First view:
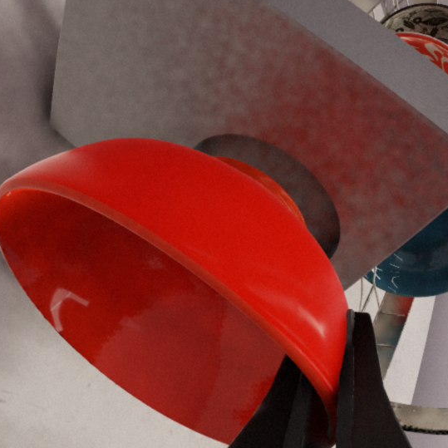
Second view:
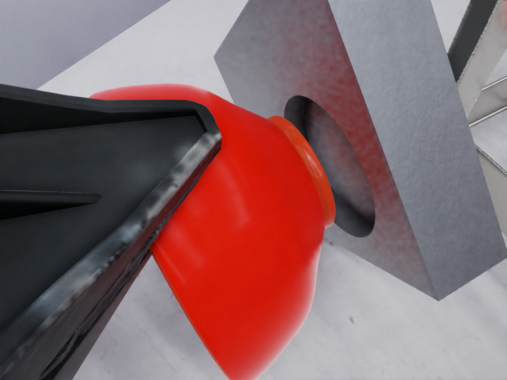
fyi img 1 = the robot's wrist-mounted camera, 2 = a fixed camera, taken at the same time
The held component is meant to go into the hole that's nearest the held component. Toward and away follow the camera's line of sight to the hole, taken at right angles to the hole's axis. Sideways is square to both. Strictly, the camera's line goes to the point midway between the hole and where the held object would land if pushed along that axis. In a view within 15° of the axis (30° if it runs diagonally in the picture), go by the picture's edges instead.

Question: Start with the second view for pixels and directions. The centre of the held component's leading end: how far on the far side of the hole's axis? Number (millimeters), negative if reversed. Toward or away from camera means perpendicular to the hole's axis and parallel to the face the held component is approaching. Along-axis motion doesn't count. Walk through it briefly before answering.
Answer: The second view: leading end at [300, 171], hole at [323, 168]
The first view: leading end at [241, 215], hole at [257, 209]
Let g be the gap along the axis, d the offset away from the second view's camera, and s the offset downward in the second view
s ≈ -3.4 mm
In the second view it looks 8.6 mm out along the axis: 0.93 g + 0.36 d = 8.6
In the first view it looks -3.0 mm across the axis (right is positive): -0.97 d + 0.26 s = -3.0
Solving: g = 8.4 mm, d = 2.2 mm
Final answer: 2.2
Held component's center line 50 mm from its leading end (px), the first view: [157, 329]
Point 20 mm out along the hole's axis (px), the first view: [228, 247]
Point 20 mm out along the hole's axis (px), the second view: [280, 191]
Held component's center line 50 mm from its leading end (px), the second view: [188, 230]
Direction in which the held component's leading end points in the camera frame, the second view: [0.87, -0.45, 0.18]
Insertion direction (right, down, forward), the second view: [0.88, -0.45, 0.17]
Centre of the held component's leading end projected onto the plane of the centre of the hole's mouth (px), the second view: [318, 162]
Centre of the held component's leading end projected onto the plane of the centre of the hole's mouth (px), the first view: [253, 200]
